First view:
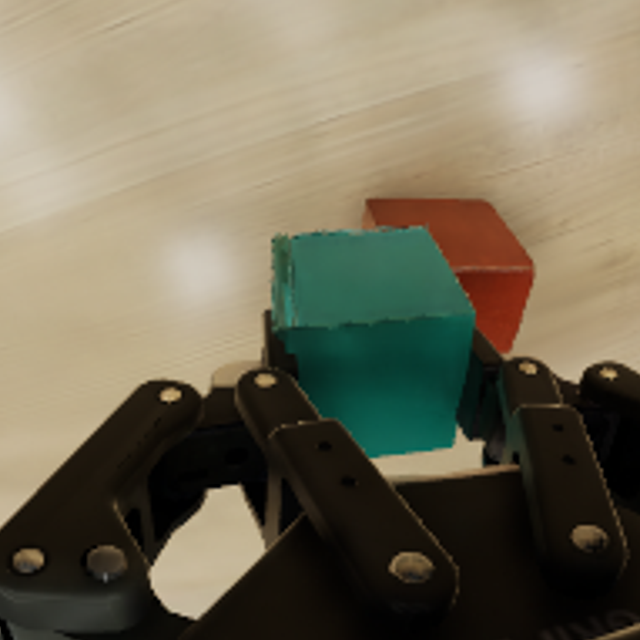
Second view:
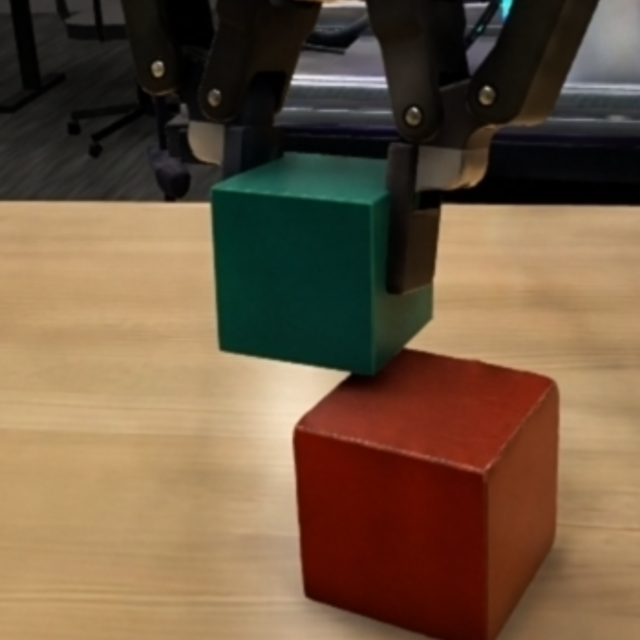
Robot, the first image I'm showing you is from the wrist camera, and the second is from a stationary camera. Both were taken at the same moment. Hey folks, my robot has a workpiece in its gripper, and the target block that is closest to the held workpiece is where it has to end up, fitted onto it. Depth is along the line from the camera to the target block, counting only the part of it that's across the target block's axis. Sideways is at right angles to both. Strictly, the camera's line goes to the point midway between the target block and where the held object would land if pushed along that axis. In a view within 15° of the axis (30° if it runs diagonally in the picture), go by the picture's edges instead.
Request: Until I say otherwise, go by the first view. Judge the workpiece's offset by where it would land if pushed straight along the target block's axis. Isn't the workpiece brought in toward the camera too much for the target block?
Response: Yes
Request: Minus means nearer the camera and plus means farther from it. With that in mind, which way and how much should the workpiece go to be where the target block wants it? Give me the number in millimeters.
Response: +31.2 mm
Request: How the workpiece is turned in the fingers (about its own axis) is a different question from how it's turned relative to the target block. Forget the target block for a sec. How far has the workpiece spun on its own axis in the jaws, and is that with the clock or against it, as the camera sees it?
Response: 5 degrees against the clock
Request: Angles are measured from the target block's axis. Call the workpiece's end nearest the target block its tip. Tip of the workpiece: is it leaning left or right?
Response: Left.
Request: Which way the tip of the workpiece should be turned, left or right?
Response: It should be turned to the right.
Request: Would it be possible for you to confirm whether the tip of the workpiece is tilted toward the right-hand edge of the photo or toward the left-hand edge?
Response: It is tilted toward the left-hand edge.
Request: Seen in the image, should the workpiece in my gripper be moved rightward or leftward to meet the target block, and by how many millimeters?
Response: Rightward, 26.9 mm
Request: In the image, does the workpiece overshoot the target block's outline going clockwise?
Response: No.
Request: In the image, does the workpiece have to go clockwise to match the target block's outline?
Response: Yes.
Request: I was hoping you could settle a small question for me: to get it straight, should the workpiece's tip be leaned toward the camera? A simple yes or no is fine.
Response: Yes
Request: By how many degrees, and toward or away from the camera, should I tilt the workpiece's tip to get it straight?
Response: 4 degrees, toward the camera.
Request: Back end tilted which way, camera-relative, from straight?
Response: Toward the camera.
